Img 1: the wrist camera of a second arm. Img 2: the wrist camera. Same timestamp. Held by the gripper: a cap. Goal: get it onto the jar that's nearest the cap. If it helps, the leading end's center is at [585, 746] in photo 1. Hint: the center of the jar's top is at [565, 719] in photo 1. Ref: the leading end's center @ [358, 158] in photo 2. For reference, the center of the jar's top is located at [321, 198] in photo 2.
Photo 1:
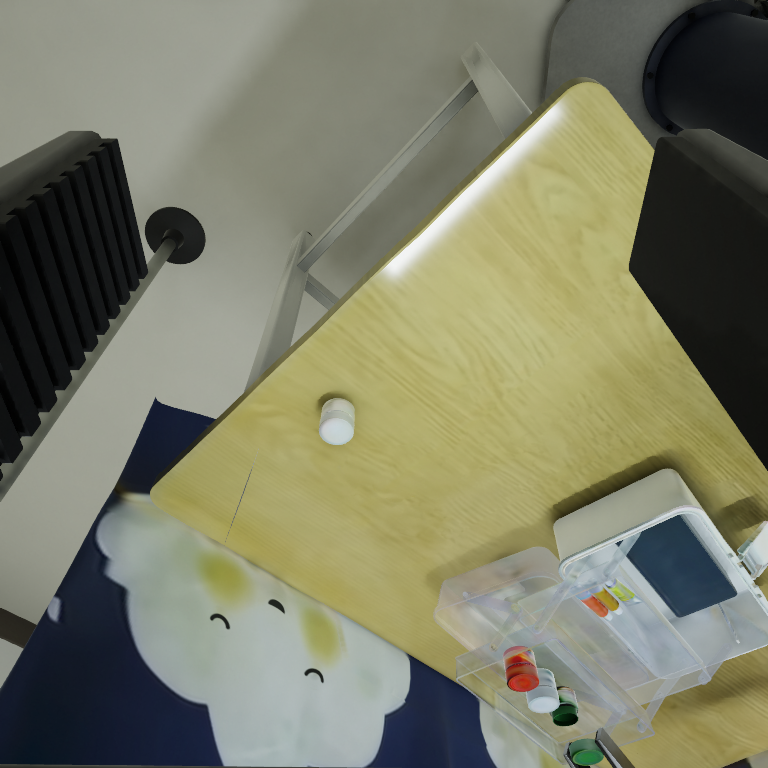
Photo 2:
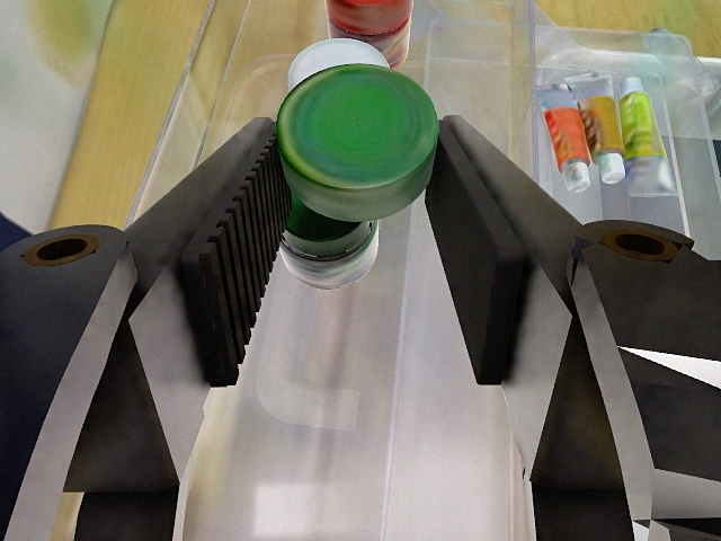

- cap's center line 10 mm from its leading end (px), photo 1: [587, 756]
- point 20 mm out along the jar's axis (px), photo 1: [569, 738]
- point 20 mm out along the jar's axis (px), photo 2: [314, 154]
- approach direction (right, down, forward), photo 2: [0.02, 0.42, 0.91]
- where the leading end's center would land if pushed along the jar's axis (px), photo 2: [360, 224]
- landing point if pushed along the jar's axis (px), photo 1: [578, 719]
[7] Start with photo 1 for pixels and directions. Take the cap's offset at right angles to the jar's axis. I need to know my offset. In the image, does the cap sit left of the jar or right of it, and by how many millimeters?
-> Right of it, 13.9 mm
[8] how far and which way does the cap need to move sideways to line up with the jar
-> 13.9 mm left
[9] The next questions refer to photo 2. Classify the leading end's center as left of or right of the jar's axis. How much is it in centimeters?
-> 1.02 cm right
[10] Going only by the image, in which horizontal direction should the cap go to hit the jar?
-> Leftward
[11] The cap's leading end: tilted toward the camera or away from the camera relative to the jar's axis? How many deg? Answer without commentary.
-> 1 degree toward
